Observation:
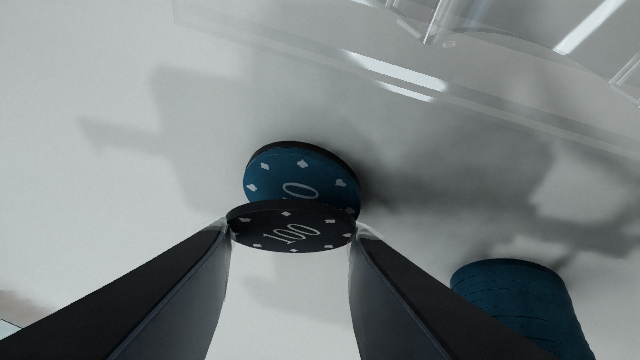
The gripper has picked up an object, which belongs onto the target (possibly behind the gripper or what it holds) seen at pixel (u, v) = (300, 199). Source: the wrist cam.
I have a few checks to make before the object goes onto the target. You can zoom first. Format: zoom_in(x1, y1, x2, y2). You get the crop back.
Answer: zoom_in(170, 70, 420, 320)
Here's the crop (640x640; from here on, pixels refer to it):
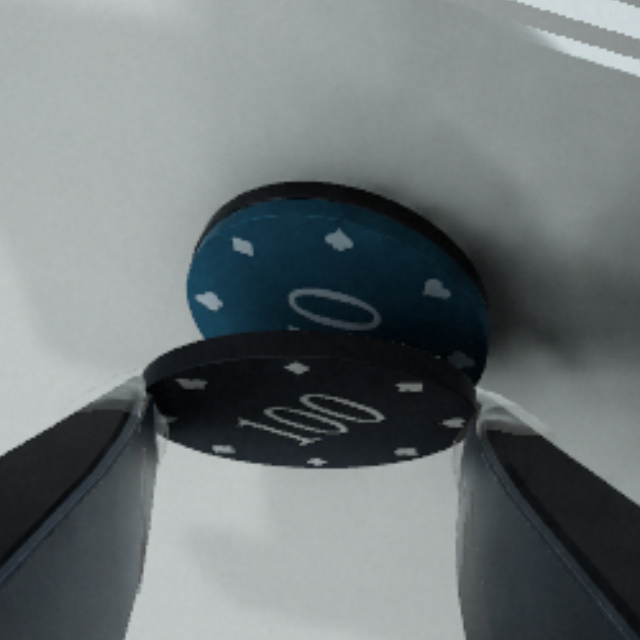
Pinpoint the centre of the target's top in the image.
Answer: (333, 330)
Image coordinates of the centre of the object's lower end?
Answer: (309, 396)
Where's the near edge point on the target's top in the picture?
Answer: (369, 228)
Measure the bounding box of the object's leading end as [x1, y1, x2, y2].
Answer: [139, 329, 476, 447]
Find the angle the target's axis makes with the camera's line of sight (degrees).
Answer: 52
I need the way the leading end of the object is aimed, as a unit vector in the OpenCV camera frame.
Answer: [0.02, -0.89, 0.45]
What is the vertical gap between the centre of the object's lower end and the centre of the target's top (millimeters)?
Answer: 11.4
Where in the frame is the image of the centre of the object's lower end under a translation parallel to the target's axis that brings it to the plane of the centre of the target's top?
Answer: (335, 323)
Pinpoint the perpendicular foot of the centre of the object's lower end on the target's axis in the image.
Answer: (307, 404)
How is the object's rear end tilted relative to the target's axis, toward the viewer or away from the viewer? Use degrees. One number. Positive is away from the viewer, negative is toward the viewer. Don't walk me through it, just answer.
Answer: 13
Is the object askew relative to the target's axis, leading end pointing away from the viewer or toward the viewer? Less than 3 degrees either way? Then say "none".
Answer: toward
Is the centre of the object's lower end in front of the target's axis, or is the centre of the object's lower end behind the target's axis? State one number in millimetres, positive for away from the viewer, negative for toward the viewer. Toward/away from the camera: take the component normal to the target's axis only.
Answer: -1.6
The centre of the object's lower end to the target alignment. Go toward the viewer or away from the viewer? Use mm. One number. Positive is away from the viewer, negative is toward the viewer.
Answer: 1.6
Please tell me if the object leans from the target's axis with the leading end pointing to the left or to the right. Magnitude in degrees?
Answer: 16 degrees left
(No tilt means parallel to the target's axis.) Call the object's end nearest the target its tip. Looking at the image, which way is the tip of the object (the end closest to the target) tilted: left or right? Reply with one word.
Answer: left
